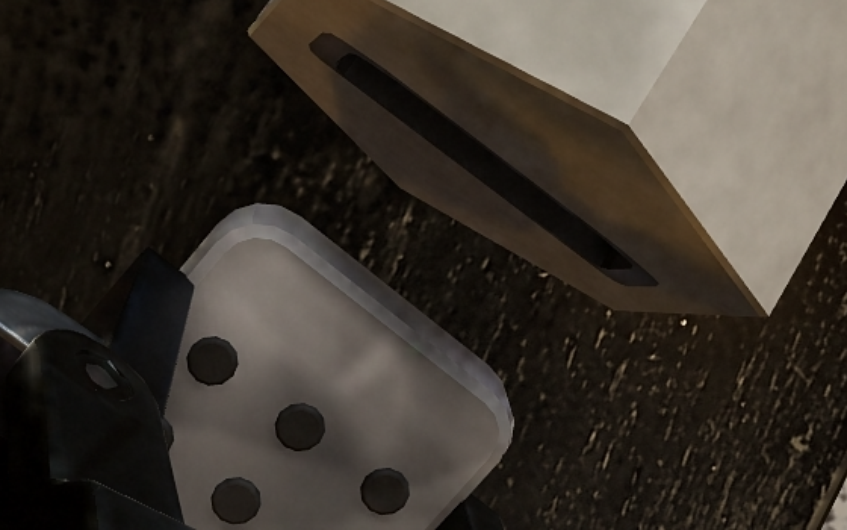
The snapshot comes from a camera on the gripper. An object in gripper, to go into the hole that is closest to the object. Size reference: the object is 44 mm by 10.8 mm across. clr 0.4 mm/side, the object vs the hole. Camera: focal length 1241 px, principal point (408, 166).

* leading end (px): (397, 299)
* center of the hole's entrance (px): (485, 166)
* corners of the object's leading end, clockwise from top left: (274, 191), (512, 379), (522, 410), (269, 210)
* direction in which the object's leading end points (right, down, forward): [0.64, -0.75, -0.13]
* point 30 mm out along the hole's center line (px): (352, 368)
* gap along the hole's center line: 20 mm
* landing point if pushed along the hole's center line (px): (487, 162)
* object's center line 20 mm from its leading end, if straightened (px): (302, 443)
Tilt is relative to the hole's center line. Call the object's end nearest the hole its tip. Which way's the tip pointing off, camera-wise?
Toward the camera.
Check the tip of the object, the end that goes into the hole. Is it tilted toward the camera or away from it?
Toward the camera
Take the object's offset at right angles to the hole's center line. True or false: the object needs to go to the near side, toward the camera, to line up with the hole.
False
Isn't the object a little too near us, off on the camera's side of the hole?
Yes
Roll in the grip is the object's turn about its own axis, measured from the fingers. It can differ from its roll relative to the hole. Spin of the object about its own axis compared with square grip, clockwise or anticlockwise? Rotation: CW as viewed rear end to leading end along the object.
anticlockwise
